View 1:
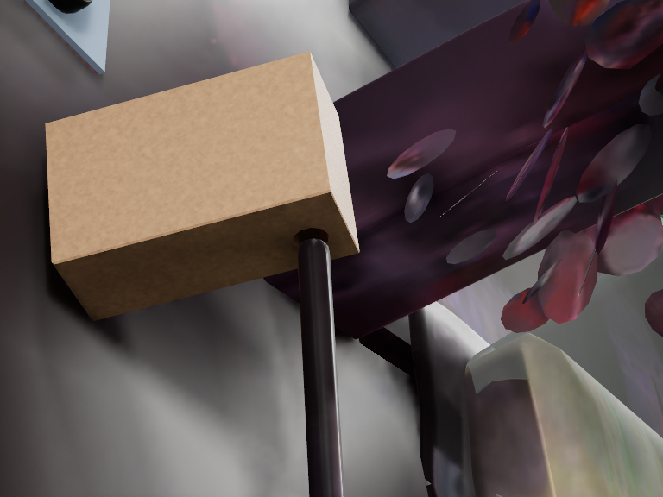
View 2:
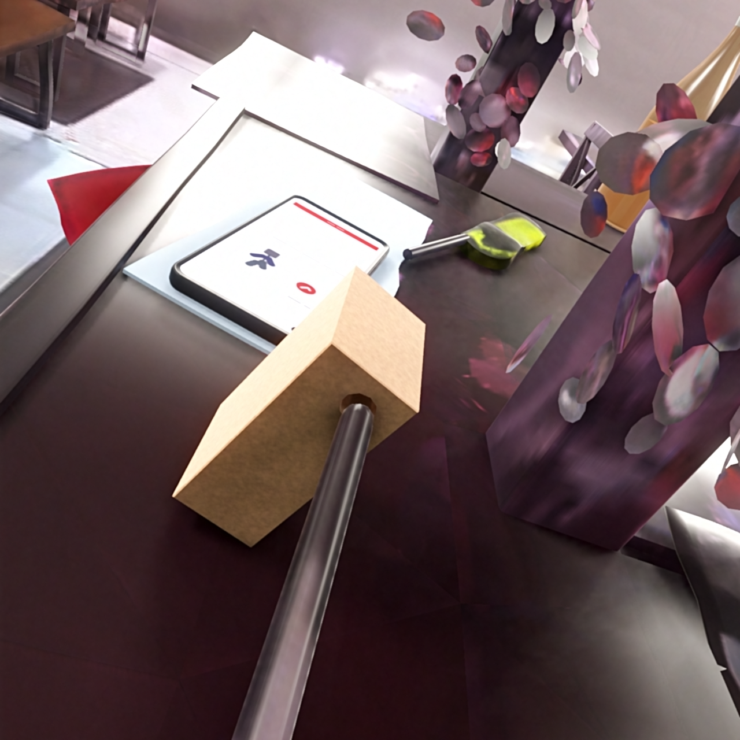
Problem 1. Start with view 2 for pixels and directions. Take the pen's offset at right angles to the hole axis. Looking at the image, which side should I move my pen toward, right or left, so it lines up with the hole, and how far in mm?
Left, 1 mm
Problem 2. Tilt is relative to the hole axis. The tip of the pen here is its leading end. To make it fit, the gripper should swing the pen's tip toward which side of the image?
Left
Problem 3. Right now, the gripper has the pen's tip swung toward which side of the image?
Right
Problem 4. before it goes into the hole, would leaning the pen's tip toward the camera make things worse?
yes
